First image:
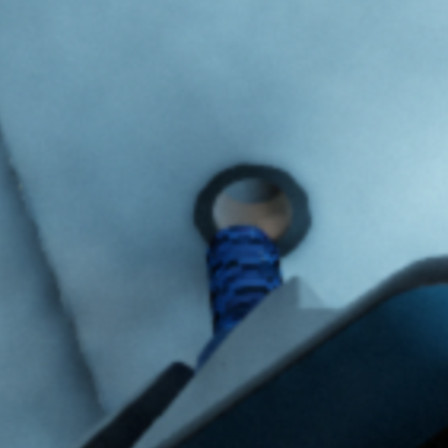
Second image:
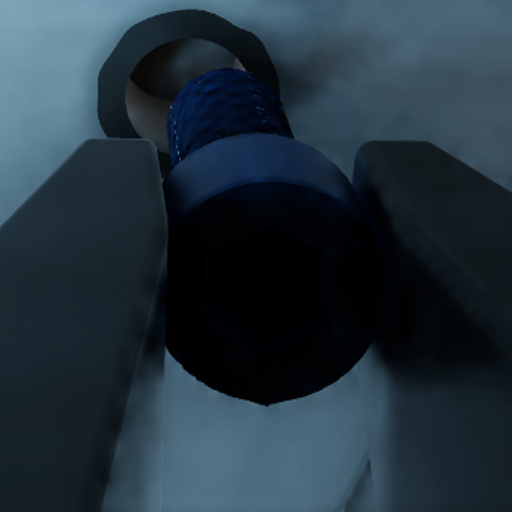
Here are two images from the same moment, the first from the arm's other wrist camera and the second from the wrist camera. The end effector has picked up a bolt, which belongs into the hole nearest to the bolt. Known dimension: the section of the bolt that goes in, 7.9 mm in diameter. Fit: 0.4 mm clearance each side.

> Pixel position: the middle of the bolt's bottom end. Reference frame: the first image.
(242, 254)
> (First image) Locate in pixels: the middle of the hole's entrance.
(252, 213)
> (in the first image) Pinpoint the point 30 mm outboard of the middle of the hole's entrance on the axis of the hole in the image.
(254, 371)
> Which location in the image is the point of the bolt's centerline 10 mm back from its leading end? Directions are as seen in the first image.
(249, 310)
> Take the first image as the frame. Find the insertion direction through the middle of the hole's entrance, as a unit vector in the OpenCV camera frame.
[0.05, -0.32, 0.94]
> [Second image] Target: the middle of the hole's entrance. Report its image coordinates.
(188, 97)
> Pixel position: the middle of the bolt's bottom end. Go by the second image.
(225, 123)
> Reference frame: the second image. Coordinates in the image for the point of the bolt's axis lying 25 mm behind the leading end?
(263, 272)
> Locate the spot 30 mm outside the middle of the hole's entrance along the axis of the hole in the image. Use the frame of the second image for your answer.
(232, 314)
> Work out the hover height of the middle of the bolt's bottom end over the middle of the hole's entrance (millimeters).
5.7 mm
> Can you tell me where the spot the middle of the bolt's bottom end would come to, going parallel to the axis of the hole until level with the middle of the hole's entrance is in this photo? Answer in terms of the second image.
(217, 90)
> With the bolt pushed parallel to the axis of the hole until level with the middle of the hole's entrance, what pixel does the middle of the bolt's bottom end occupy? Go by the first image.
(242, 227)
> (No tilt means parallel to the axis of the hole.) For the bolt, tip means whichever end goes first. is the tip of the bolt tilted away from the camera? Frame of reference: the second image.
yes
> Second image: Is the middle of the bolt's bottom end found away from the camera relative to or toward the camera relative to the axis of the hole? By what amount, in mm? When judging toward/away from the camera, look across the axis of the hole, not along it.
Toward, 0.1 mm
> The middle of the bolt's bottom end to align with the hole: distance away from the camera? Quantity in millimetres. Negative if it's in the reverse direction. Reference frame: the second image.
0.1
